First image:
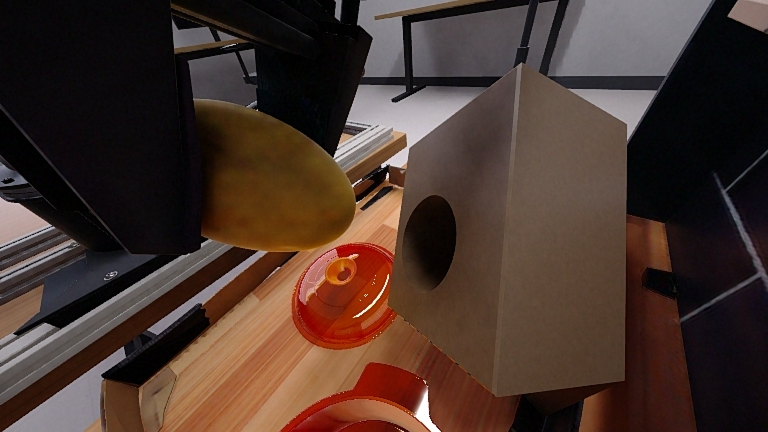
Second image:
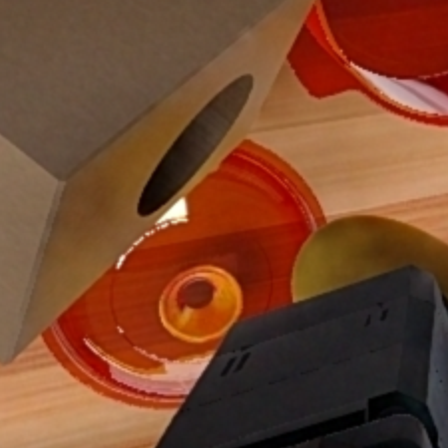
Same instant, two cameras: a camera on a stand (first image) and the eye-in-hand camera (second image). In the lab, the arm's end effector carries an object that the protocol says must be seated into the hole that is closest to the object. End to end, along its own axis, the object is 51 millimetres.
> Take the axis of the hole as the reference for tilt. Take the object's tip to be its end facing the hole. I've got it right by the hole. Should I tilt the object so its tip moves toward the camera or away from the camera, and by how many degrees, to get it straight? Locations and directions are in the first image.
Tip toward the camera, 4.7°
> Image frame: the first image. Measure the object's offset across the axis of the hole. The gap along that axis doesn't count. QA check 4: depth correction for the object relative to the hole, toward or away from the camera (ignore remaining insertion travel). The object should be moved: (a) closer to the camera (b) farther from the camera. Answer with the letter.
b
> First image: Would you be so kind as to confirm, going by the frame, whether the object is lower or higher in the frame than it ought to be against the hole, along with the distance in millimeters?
Higher, 3.4 mm
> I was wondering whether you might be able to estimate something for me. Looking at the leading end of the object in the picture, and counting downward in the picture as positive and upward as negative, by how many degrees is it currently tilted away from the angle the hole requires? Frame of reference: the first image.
+9.8°
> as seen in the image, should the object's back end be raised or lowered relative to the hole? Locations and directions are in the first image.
it should be lowered.
